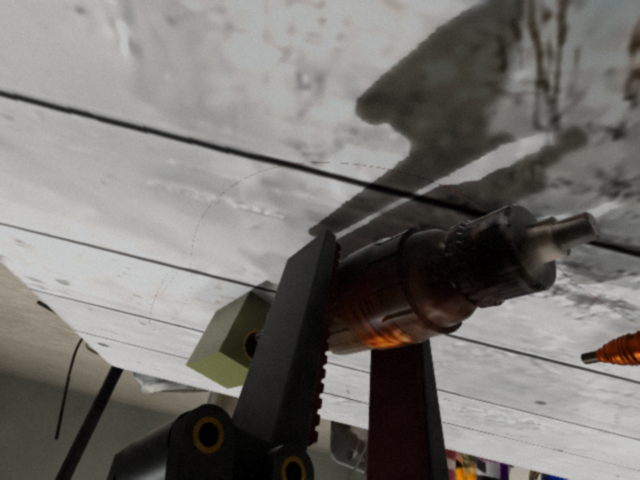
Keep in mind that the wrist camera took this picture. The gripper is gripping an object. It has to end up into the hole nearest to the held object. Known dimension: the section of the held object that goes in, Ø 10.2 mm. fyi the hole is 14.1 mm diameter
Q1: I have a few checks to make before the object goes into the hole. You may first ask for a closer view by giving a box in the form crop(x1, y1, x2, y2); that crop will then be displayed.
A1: crop(210, 300, 310, 400)
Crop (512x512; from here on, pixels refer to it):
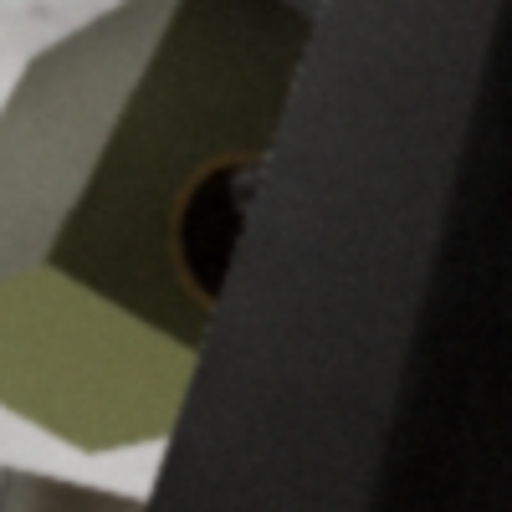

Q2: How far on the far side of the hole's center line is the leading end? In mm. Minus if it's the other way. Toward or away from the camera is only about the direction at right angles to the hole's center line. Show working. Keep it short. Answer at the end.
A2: Leading end at (253, 190), hole at (246, 235)
Gap along the axis ≈ 4.6 mm
Pushed straight in, it lands at (231, 199)
Its miss has a component of 2.9 px nearer to the camera
Scale that way ≈ 9.25 px/mm
Offset = 2.9 / 9.25 = 0.3 mm
Final answer: -0.3
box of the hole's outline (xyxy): [180, 163, 310, 309]
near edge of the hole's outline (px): (184, 260)
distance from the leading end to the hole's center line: 3.8 mm
